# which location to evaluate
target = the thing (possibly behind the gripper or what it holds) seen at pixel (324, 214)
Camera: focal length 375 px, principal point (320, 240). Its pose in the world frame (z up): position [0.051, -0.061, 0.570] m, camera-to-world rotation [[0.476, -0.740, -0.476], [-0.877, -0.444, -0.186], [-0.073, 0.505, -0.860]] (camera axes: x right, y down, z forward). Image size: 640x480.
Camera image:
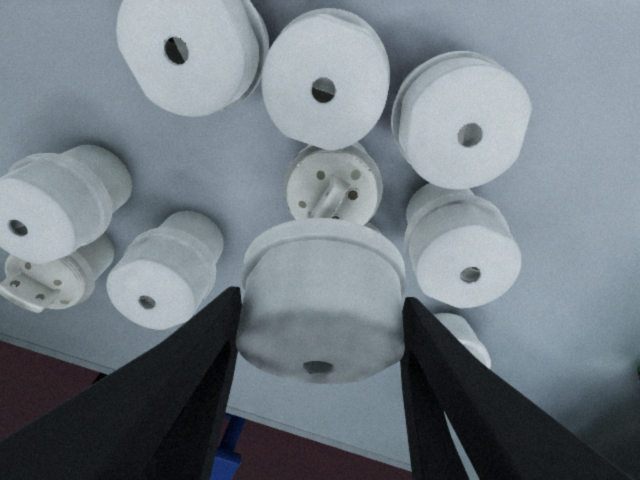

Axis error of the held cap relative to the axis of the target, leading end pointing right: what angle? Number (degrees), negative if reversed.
-3

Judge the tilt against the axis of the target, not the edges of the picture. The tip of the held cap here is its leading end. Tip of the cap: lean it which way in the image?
Right

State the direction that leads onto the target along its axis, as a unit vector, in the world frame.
[0.00, 0.00, -1.00]

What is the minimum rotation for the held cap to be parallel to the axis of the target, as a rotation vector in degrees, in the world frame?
[-10, 16, 0]

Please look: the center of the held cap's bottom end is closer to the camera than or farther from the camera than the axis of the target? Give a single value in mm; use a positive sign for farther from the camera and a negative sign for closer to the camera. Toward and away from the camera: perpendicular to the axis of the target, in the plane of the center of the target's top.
-2.1

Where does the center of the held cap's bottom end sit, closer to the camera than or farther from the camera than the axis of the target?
Closer

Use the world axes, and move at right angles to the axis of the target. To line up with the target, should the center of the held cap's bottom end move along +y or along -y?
+y

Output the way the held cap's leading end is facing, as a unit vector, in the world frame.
[0.27, 0.16, -0.95]

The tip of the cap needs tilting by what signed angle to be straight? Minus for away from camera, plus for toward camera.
-18°

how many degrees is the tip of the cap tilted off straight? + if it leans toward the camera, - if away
+18°
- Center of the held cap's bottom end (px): (323, 272)
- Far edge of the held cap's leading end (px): (317, 312)
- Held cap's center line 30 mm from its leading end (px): (318, 363)
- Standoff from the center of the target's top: 45.3 mm
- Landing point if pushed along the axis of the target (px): (330, 210)
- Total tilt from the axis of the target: 18°
